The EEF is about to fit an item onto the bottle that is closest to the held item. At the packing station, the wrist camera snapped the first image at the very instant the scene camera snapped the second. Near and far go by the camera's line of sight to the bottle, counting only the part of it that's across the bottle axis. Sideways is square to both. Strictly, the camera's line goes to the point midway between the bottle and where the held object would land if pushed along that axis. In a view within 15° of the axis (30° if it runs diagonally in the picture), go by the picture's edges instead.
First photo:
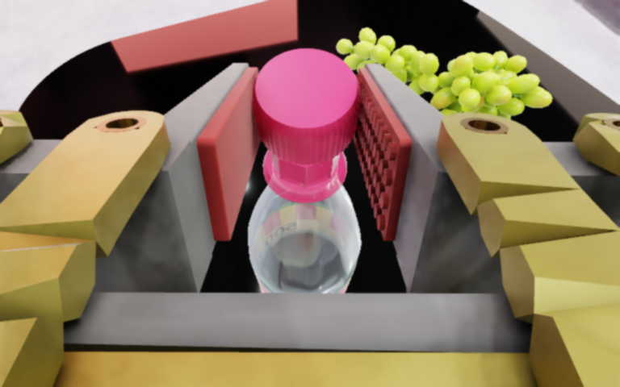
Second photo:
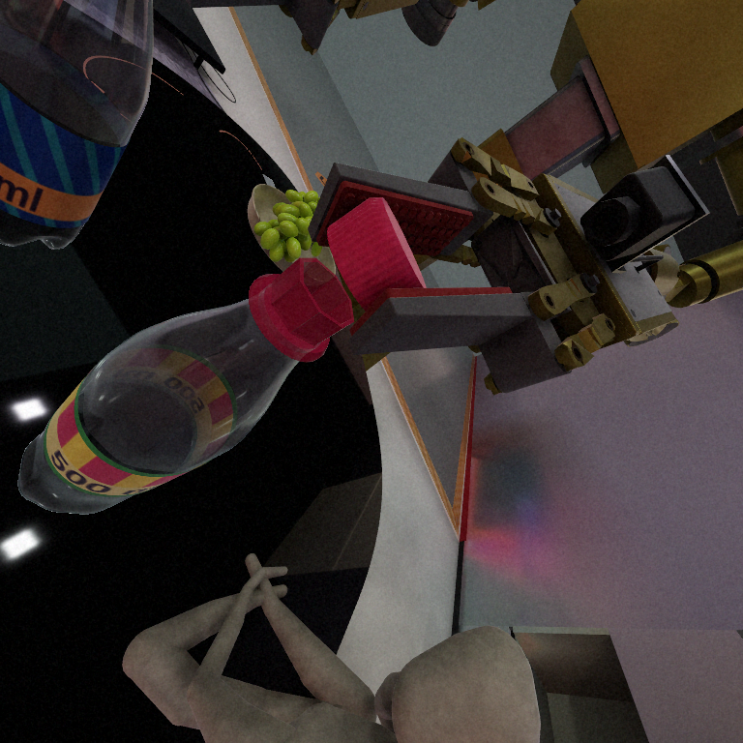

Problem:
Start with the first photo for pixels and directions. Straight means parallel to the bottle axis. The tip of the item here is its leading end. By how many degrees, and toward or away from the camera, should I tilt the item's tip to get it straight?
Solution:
6 degrees, toward the camera.

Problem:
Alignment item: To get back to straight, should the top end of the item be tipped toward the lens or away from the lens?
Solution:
The top end should be tipped 6° away from the lens.

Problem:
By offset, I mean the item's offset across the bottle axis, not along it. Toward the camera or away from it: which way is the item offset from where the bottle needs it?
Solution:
Toward
